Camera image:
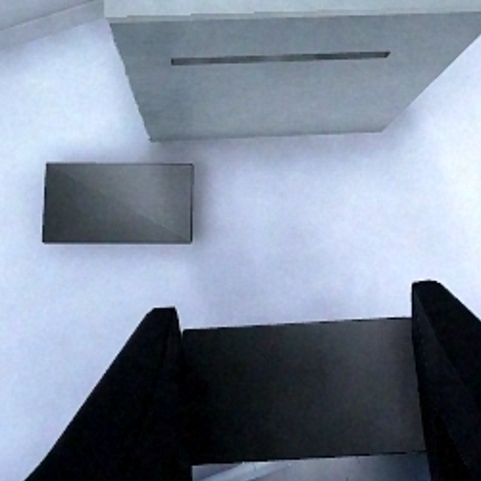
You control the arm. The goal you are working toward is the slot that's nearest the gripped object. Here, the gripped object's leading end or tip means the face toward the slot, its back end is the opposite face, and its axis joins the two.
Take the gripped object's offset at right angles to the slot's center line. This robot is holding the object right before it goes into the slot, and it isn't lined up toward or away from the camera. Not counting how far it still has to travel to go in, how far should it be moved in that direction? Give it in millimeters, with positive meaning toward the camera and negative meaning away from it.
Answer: -6.2 mm

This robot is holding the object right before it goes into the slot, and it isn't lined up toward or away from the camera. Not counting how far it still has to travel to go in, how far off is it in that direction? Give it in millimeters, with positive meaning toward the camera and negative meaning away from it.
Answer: +6.2 mm

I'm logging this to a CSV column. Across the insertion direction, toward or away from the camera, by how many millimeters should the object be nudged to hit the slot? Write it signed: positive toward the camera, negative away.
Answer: -6.2
